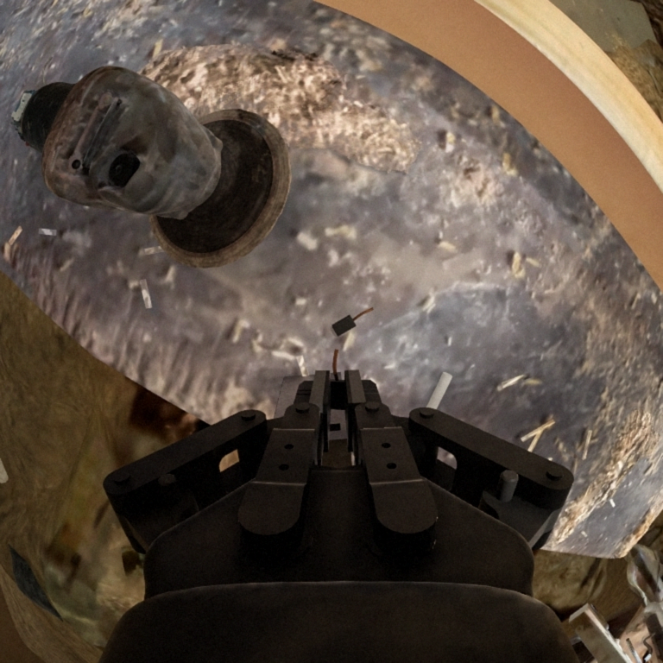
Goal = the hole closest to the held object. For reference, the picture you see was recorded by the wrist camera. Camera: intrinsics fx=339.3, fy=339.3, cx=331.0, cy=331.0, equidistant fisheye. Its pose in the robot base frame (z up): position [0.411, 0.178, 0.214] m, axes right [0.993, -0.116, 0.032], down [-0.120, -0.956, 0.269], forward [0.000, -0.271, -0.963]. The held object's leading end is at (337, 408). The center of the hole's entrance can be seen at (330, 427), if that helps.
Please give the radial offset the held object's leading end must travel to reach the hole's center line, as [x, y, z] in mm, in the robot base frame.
[-4.3, 0.1, -0.1]
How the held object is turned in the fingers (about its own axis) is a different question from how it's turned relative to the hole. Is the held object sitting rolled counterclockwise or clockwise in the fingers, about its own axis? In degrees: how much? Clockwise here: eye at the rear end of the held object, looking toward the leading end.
Unclear from this view: probably between 30 deg clockwise and 1 deg clockwise. A closer look or another angle would help.
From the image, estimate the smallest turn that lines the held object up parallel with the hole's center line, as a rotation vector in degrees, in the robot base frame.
[10, 0, 4]
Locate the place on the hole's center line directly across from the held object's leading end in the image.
(328, 408)
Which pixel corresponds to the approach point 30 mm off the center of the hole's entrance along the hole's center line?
(325, 372)
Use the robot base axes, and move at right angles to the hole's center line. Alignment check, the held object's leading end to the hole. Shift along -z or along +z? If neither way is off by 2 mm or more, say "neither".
neither
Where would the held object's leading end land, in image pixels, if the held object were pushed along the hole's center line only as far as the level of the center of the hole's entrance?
(339, 426)
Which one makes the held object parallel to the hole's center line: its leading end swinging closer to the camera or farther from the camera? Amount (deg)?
10 deg farther
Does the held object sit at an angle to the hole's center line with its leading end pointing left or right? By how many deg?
4 deg left
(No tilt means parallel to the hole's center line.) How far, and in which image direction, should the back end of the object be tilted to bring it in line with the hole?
4° to the left
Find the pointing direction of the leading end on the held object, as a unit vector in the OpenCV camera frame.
[0.02, 1.00, 0.09]
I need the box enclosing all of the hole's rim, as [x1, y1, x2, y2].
[320, 423, 340, 432]
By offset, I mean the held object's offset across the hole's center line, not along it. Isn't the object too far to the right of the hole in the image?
Yes
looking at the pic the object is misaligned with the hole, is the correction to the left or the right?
to the left
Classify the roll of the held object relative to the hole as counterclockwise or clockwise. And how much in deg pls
Hard to tell from this view: somewhere between 37 deg clockwise and 9 deg clockwise. I'd look again from closer, or from another side.
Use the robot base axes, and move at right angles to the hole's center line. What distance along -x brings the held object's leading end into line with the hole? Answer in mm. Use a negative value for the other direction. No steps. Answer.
4
